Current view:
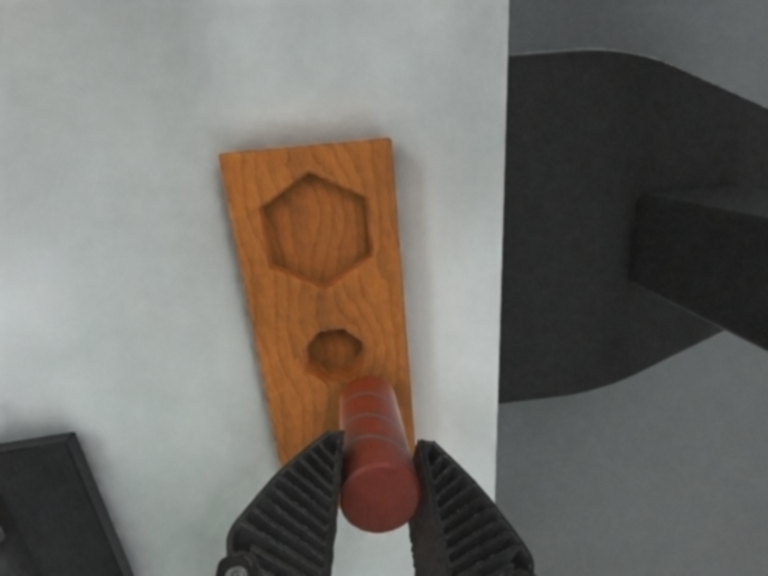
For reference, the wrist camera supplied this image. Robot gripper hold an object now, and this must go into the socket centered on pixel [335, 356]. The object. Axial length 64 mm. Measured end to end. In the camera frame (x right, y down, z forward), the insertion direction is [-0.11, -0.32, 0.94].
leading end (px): [367, 400]
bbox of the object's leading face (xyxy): [339, 374, 395, 425]
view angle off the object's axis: 26.8°
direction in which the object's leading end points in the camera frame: [-0.10, -0.21, 0.97]
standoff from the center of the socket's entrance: 12.6 mm
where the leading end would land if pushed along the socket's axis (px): [365, 385]
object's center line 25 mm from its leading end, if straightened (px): [372, 436]
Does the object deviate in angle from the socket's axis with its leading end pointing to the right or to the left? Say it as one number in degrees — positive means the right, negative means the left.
+0.7
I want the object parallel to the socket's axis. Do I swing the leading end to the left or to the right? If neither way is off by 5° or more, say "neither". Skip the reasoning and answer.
neither
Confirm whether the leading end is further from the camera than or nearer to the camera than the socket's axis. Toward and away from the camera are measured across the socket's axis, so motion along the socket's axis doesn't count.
further
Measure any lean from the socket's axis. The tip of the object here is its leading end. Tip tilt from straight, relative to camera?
6.2° away from the camera.
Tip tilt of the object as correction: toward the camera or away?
As correction, the tip should be tilted 6.2° toward the camera.
